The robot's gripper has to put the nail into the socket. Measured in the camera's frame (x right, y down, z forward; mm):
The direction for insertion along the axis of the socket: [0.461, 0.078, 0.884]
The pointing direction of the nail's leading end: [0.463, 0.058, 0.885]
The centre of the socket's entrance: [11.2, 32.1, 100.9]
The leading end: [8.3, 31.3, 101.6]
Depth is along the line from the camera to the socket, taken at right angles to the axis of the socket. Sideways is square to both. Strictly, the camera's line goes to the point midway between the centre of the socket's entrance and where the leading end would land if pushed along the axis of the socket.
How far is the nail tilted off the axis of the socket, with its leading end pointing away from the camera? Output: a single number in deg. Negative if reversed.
-1
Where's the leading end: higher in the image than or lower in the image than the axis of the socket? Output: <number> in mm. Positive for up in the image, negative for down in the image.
2.2
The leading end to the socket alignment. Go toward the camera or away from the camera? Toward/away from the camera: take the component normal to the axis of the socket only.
Toward
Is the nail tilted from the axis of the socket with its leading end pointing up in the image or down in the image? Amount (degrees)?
Up, 1°
